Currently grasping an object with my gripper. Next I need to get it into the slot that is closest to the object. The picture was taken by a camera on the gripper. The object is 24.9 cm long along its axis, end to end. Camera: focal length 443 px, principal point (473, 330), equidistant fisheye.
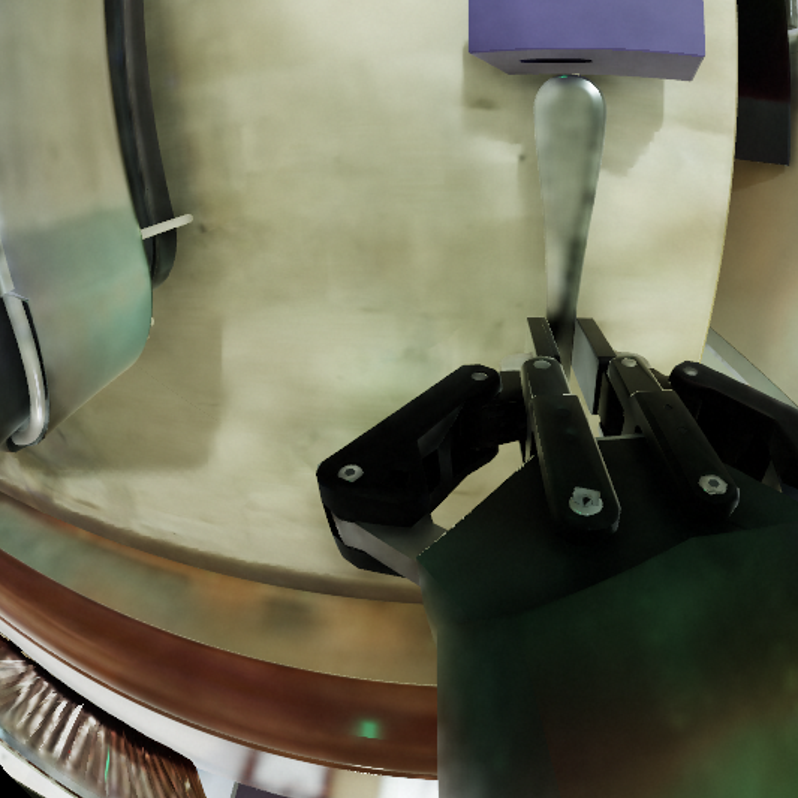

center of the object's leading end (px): (570, 74)
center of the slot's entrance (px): (555, 60)
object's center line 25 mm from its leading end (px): (569, 145)
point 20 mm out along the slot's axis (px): (555, 115)
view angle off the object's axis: 81 degrees
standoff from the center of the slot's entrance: 5.7 mm
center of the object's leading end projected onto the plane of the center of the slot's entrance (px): (570, 58)
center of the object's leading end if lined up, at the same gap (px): (555, 76)
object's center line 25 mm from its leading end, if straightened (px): (569, 145)
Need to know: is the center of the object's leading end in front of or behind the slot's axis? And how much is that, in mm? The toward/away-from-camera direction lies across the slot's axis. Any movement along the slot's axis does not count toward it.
Can't tell exactly from this view: somewhere between 12.0 mm in front and 0.0 mm. I'd look again from closer, or from another side.
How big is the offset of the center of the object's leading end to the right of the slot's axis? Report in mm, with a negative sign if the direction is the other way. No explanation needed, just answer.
+5.0
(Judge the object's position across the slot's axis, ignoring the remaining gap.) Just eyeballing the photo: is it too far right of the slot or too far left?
It's too far right.
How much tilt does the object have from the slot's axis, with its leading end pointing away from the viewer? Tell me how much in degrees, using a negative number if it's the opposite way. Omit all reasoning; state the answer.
-2
